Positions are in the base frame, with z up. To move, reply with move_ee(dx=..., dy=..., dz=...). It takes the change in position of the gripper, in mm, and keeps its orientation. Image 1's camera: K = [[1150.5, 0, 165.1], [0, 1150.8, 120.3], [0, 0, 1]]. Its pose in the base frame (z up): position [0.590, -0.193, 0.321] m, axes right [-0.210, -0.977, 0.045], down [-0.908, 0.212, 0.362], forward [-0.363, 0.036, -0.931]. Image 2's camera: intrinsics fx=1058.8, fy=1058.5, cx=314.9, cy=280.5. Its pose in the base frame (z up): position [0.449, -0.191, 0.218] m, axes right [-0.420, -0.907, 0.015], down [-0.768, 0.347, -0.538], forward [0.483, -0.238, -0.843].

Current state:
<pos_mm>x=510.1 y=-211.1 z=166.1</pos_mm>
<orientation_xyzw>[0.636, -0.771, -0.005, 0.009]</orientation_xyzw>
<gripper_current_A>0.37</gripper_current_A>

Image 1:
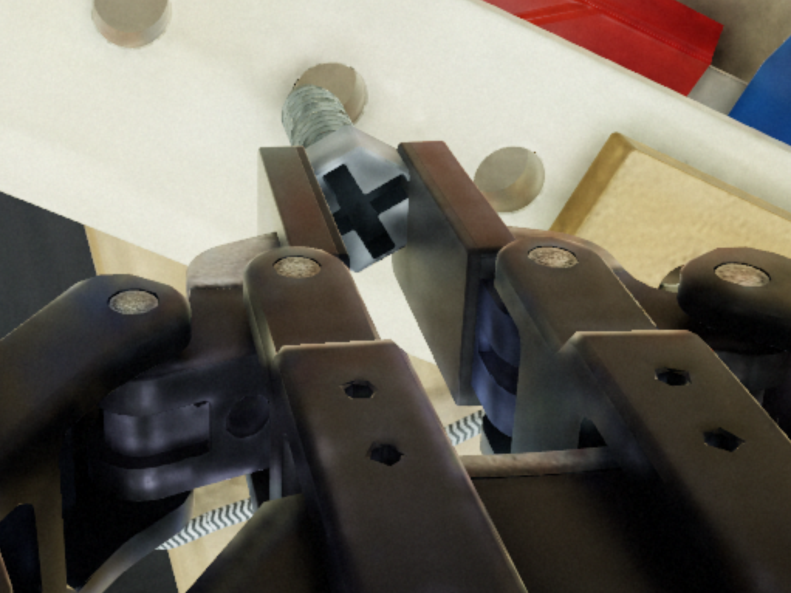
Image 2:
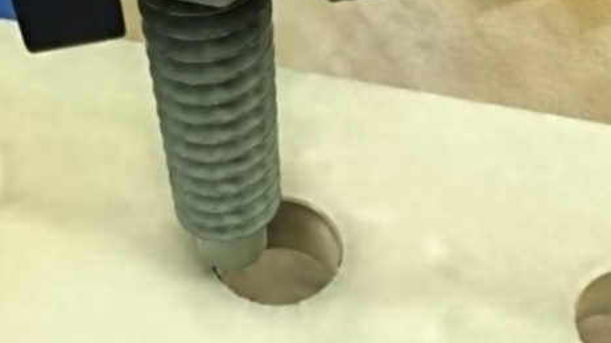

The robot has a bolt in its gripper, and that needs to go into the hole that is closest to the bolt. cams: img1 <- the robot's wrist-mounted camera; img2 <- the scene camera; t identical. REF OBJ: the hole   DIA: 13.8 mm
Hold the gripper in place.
move_ee(dx=0.0, dy=0.0, dz=0.0)
